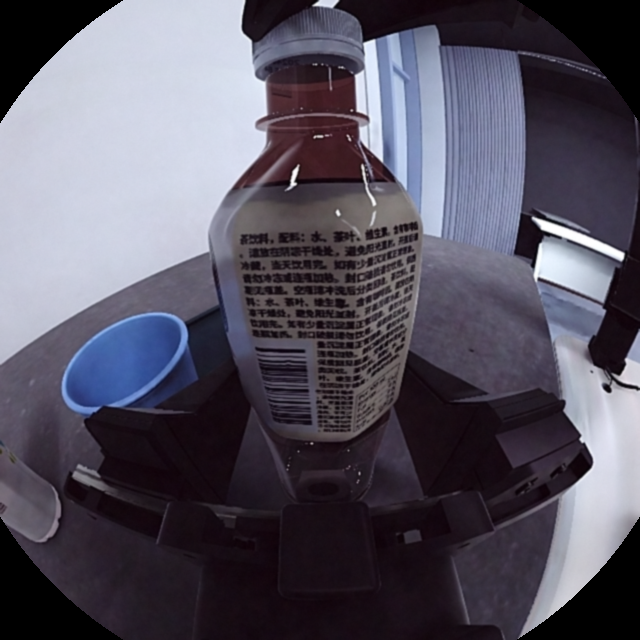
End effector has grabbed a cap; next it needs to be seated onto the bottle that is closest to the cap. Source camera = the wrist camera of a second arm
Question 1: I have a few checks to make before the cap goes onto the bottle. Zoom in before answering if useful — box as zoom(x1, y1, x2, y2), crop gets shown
zoom(220, 0, 410, 190)
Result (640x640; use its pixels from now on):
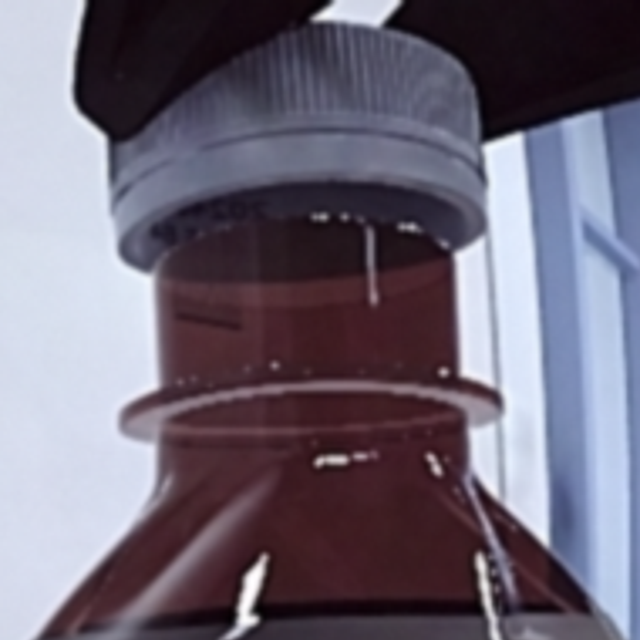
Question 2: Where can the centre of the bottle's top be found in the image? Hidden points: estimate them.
(304, 266)
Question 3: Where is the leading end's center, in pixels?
(302, 237)
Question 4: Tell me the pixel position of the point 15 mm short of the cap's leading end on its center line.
(289, 97)
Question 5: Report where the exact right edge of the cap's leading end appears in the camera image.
(486, 234)
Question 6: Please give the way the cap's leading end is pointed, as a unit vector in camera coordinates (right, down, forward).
[0.07, 0.81, 0.59]
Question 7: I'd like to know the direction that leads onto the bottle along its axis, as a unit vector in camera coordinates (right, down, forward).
[0.04, 0.84, 0.54]
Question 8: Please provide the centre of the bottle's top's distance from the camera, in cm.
8.1 cm
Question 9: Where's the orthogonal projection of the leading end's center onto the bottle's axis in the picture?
(303, 237)
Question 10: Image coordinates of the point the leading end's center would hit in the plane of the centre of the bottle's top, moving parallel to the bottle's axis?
(303, 265)
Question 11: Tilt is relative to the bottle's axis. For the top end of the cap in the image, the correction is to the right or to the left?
right
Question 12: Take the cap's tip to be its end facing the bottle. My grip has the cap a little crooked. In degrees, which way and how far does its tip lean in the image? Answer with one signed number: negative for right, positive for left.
-2°
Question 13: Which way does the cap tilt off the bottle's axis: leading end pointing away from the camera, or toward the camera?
away
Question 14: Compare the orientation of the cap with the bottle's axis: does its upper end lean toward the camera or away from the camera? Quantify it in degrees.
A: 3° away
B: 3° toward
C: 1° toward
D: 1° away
B
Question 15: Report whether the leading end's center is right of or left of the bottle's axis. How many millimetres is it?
0 mm
